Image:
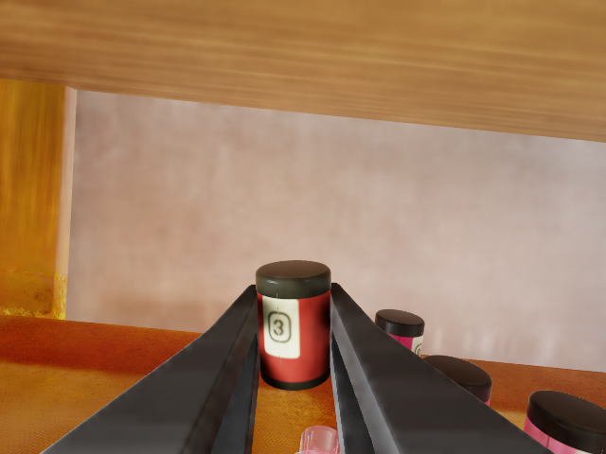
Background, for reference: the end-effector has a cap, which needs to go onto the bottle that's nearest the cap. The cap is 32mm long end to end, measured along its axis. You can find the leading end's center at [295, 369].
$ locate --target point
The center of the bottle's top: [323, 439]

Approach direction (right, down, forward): [-0.11, 0.99, 0.09]
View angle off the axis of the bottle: 55.6°
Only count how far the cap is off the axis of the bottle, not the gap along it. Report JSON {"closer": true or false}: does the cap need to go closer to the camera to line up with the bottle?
{"closer": true}
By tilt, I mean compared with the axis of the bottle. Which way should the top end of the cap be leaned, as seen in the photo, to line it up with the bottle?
Right
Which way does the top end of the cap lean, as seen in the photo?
Left
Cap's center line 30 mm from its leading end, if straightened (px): [306, 273]
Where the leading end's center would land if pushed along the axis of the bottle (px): [289, 425]
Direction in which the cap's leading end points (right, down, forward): [0.02, 0.99, 0.16]
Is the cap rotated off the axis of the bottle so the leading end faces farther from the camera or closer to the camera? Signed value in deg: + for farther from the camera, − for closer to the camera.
4.3
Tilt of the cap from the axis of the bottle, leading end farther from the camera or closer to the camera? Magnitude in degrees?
Farther, 4.3°
